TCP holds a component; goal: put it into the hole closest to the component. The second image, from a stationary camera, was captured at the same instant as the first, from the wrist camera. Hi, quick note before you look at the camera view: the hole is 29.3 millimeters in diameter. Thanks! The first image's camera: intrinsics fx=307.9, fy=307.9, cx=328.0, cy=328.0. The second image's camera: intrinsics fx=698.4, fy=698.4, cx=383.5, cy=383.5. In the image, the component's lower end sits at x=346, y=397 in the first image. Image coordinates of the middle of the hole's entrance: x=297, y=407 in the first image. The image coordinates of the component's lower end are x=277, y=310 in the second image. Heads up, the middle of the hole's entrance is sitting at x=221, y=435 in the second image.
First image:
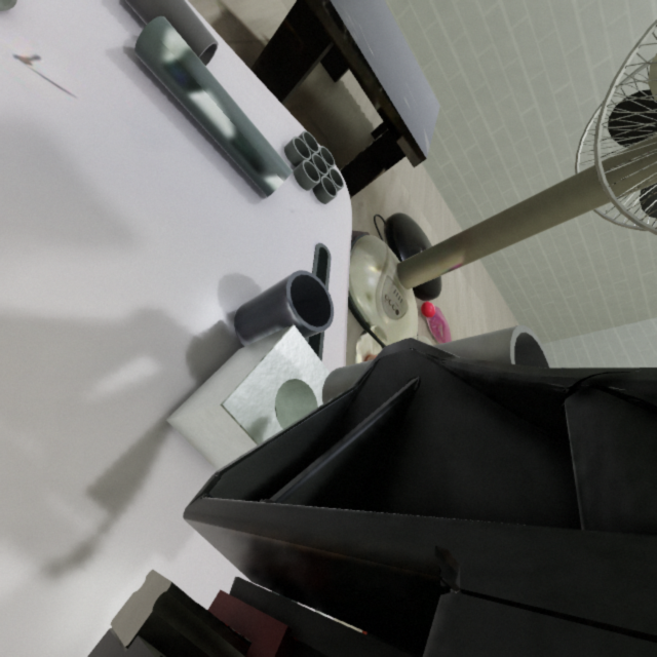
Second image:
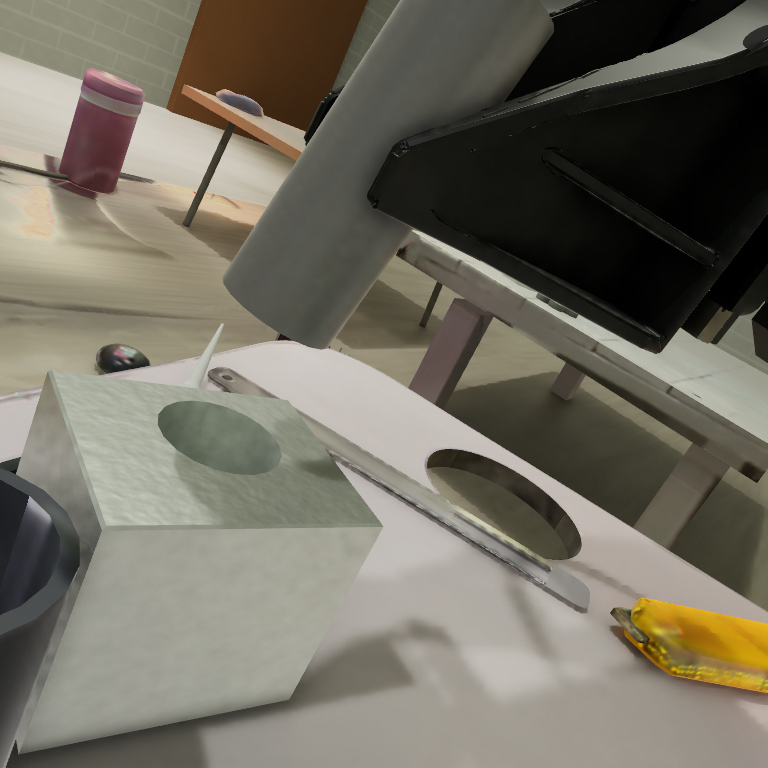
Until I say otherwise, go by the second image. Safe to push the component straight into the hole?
No. Swing the component's tail end 11° to the left and 2° toward the viewer, pivoting on its leading end. Then slide it straight in.
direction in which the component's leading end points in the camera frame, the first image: [-0.60, 0.24, 0.76]
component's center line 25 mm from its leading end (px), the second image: x=343, y=213
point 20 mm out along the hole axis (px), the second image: x=252, y=361
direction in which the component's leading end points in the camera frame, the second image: [-0.58, 0.77, 0.26]
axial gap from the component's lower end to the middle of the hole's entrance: 33.2 mm
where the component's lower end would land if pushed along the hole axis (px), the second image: x=224, y=436
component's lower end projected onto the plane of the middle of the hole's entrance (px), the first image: x=297, y=407
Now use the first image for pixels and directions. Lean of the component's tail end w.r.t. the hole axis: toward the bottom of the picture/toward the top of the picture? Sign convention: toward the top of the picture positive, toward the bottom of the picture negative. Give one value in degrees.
-3
